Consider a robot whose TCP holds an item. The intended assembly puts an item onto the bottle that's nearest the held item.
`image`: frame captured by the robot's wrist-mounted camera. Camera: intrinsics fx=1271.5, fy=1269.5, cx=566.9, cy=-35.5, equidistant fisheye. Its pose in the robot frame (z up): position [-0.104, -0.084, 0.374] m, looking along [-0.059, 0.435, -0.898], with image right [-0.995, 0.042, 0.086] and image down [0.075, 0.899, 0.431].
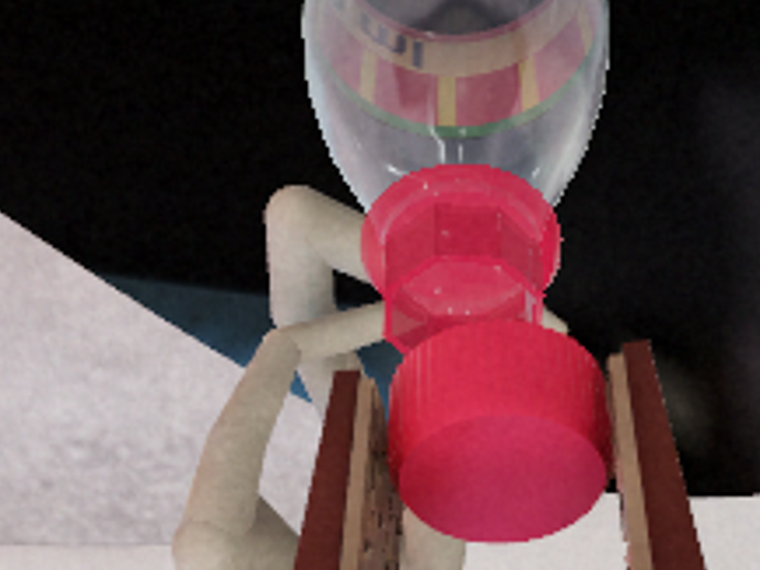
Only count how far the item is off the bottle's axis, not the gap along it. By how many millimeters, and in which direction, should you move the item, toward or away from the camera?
3.2 mm toward the camera

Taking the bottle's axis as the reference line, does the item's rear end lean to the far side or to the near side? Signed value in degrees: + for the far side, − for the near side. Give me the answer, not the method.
1

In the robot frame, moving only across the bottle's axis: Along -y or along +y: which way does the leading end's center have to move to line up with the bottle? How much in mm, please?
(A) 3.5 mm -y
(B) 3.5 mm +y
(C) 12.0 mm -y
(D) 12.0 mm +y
A

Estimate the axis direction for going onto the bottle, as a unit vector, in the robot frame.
[0.00, 0.00, -1.00]

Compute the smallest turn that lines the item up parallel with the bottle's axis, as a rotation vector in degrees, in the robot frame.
[1, 0, 0]

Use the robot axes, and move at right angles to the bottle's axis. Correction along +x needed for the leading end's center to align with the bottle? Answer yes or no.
yes

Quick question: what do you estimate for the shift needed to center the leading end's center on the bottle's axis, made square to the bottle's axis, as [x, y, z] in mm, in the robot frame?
[4.3, -3.5, 0.0]

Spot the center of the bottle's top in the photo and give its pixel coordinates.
(462, 316)

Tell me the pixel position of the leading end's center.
(497, 397)

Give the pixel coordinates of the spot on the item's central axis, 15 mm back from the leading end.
(502, 477)

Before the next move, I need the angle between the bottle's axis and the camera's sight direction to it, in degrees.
41°

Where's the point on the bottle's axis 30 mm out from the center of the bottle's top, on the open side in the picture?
(468, 467)

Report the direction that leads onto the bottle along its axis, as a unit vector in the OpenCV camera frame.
[-0.09, -0.43, 0.90]

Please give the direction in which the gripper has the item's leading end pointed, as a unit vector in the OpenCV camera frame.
[-0.08, -0.45, 0.89]

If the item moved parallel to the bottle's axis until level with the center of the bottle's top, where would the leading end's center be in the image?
(493, 331)

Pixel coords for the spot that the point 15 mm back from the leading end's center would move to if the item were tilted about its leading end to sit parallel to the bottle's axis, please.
(502, 476)
